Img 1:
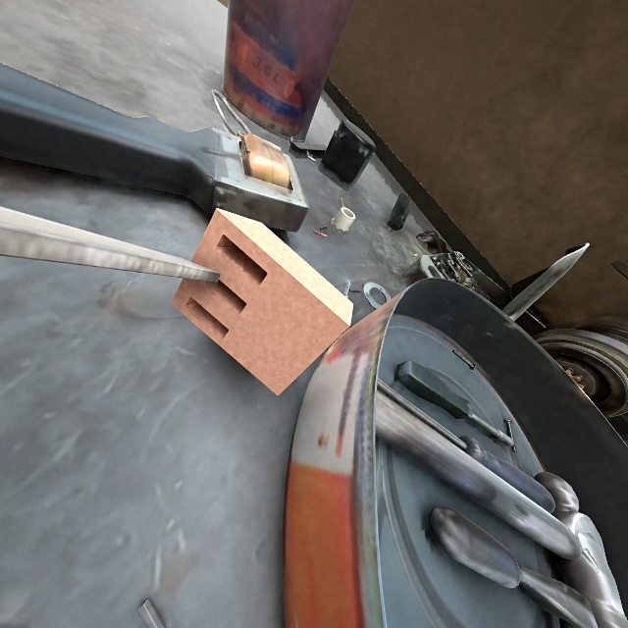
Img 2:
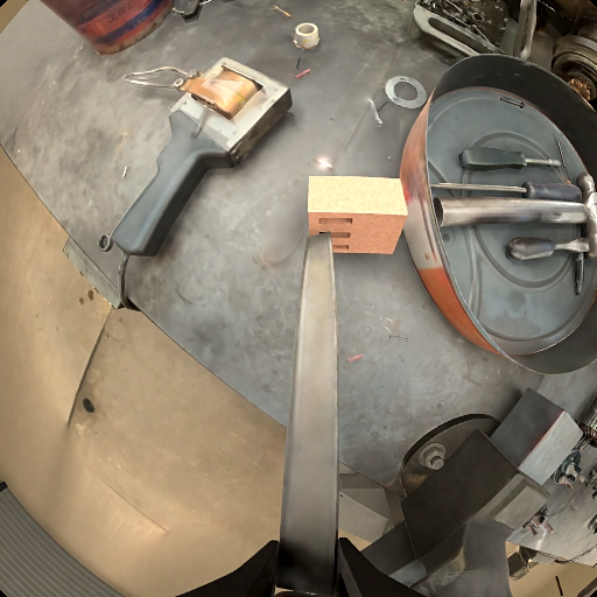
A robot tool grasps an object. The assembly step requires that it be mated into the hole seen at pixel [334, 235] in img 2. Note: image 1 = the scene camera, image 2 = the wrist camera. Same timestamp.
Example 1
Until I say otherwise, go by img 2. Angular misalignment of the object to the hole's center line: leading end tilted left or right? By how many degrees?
0°
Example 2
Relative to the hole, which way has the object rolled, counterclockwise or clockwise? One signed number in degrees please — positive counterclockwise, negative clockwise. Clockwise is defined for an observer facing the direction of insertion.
20
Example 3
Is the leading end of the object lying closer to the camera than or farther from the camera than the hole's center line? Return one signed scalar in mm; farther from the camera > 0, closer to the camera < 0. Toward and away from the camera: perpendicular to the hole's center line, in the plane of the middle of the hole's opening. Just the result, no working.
-2.4
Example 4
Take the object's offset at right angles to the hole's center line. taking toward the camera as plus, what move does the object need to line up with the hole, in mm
-2.4 mm
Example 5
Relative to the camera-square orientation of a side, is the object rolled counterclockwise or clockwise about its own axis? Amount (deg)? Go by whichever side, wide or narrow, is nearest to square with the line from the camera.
Counterclockwise, 21°
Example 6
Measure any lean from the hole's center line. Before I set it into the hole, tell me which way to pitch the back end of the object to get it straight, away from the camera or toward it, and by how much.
Away from the camera by 15°
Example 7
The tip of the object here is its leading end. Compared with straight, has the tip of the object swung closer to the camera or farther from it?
farther
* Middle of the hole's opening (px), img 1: [222, 292]
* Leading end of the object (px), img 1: [198, 270]
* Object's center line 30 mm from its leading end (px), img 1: [109, 252]
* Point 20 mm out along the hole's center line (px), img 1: [176, 304]
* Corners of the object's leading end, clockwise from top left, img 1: [180, 257], [220, 273], [217, 283], [177, 267]
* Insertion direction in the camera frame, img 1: [0.23, -0.29, 0.93]
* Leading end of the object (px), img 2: [319, 236]
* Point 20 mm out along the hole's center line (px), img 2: [335, 260]
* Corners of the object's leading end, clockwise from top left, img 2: [306, 237], [329, 230], [331, 235], [308, 241]
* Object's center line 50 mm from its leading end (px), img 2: [317, 294]
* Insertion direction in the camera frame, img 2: [0.05, -0.92, 0.39]
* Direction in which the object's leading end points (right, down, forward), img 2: [0.06, -0.78, 0.62]
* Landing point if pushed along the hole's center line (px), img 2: [319, 233]
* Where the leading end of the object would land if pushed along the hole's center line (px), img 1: [204, 269]
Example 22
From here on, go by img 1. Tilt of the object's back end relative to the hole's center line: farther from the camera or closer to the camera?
Closer
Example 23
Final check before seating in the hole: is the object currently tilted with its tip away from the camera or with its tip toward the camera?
It is tilted with its tip 12° away from the camera.
